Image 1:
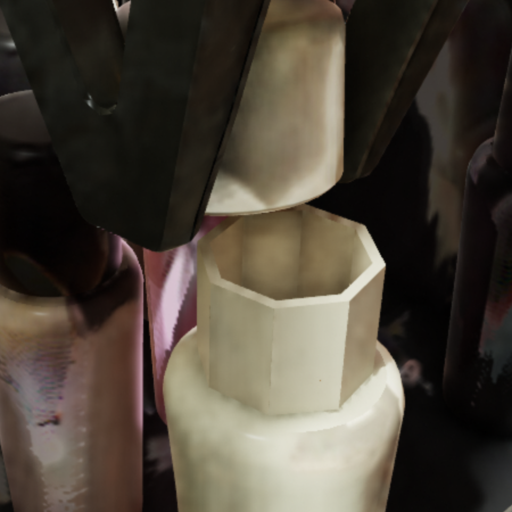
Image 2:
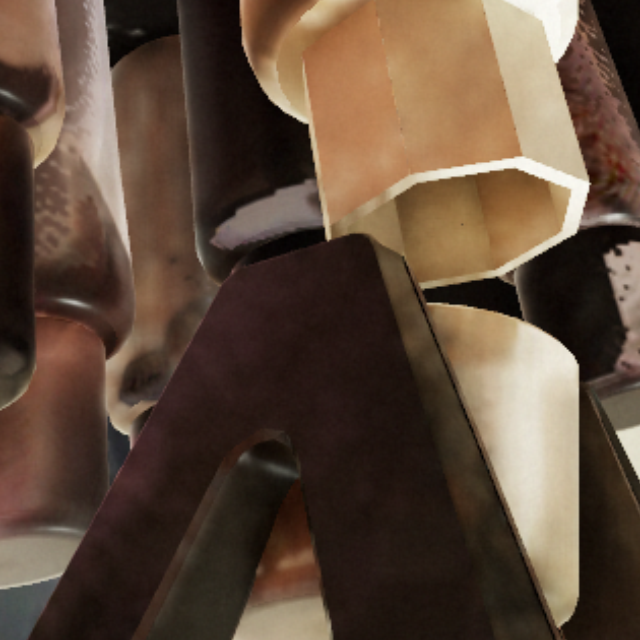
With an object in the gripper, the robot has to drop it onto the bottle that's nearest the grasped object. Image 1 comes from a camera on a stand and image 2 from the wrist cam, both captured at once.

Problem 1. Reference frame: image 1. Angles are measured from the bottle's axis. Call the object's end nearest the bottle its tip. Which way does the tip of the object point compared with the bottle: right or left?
Right

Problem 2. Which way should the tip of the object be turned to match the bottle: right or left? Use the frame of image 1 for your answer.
Left

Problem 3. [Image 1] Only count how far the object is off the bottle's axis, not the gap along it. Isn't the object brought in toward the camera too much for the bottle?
No

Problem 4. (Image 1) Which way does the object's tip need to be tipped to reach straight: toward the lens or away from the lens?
Away from the lens, by 12°.

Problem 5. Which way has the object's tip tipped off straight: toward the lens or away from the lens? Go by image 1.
Toward the lens, by 12°.

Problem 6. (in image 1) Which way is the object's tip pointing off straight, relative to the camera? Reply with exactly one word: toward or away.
toward

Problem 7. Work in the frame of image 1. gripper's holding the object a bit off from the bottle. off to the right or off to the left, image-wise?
to the left

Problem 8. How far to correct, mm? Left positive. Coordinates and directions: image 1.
-7.8 mm
